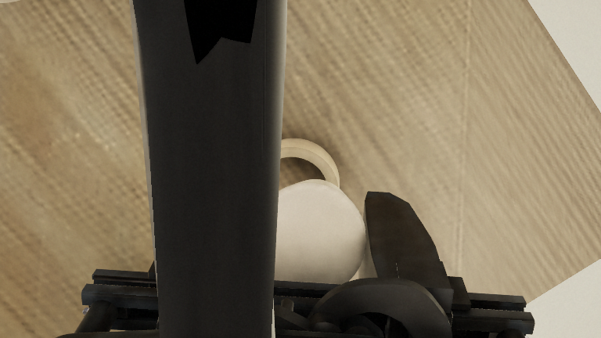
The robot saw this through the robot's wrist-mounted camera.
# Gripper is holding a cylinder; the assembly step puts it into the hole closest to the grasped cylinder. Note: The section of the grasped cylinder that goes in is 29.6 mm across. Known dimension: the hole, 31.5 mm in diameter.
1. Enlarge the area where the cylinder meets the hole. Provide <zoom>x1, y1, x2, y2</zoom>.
<zoom>110, 28, 420, 338</zoom>
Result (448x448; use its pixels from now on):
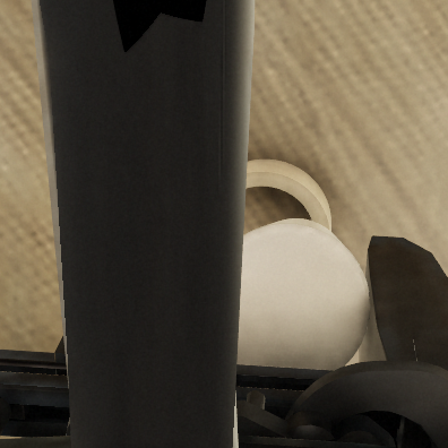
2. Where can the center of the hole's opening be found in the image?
(262, 237)
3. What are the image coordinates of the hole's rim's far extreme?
(253, 286)
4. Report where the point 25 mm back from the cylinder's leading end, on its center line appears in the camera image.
(292, 278)
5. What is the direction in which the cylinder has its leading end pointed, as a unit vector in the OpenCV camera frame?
[0.06, 0.00, 1.00]
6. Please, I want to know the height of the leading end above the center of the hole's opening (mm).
21
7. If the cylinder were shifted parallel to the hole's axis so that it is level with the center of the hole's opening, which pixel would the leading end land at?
(299, 245)
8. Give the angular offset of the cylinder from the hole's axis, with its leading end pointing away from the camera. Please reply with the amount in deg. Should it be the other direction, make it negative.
17.0
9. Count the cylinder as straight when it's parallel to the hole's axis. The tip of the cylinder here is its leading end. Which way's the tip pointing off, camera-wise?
Away from the camera.
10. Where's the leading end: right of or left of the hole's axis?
right
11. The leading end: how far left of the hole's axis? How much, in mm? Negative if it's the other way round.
-11
